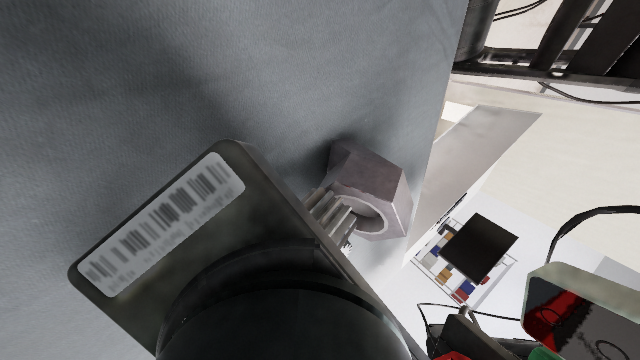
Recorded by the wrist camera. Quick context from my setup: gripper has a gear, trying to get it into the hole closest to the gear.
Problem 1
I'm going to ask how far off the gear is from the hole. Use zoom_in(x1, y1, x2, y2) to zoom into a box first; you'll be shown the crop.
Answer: zoom_in(250, 140, 400, 290)
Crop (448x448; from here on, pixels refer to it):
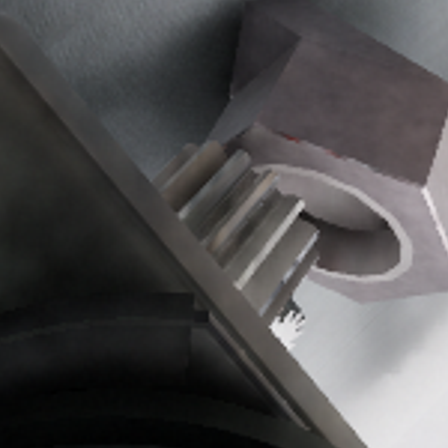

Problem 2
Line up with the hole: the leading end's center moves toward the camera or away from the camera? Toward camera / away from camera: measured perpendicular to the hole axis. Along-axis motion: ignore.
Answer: away

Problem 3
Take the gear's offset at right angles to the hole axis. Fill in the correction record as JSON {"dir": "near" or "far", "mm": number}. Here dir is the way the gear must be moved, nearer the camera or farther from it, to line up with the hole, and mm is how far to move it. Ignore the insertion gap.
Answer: {"dir": "far", "mm": 7.1}

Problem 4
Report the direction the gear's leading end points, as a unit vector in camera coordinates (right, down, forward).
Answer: [0.60, -0.57, 0.56]

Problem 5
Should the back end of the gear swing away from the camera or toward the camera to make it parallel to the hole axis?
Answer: away

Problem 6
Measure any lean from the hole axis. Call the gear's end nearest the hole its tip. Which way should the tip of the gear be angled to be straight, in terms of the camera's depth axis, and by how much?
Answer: Toward the camera, 5°

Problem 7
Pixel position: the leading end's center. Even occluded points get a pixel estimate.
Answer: (244, 208)

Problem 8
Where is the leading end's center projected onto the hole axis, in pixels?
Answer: (304, 252)

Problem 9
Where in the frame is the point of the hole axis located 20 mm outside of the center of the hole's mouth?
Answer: (286, 295)

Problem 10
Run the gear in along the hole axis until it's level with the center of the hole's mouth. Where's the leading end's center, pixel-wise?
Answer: (257, 183)

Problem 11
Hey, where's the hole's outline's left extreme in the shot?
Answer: (238, 189)

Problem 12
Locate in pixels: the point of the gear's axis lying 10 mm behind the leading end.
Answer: (220, 236)

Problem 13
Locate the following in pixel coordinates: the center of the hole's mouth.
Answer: (315, 227)

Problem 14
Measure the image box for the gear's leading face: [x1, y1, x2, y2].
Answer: [178, 139, 320, 271]

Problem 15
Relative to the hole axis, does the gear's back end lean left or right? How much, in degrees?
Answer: 11° left

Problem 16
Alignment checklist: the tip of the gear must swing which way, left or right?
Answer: left
